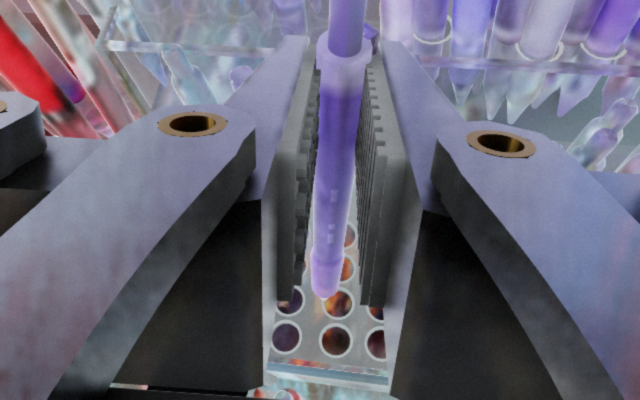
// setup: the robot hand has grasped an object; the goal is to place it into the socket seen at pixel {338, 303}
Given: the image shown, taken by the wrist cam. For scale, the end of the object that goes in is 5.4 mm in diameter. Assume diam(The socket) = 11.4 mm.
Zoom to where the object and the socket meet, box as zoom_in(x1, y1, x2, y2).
zoom_in(260, 250, 360, 350)
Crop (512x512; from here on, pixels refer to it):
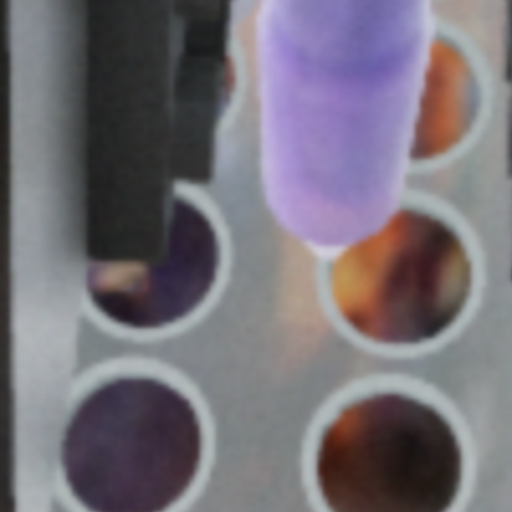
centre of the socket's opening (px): [400, 272]
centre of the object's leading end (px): [327, 252]
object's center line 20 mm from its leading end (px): [334, 160]
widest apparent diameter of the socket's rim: 144 px
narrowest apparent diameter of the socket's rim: 142 px
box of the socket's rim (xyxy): [328, 201, 471, 343]
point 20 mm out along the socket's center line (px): [389, 212]
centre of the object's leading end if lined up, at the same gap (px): [397, 260]
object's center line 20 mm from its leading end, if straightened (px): [309, 189]
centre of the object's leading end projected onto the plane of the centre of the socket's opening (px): [330, 264]
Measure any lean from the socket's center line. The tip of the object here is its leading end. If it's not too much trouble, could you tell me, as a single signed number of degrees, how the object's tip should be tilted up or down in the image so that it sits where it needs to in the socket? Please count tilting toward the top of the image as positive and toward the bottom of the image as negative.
+6°
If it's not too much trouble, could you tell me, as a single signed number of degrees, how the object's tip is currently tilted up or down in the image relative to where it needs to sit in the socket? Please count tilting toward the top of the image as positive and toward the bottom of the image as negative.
-6°
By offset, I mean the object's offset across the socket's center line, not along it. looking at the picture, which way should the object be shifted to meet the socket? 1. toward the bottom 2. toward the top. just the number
1
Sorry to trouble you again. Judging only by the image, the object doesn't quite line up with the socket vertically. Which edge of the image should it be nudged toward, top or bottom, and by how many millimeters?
Bottom, 1 mm
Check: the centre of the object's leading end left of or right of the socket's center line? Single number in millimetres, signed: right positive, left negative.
-6
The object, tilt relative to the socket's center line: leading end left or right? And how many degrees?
left, 5°
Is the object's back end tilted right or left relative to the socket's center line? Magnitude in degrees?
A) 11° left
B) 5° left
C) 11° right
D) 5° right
D
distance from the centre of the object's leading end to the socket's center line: 6 mm
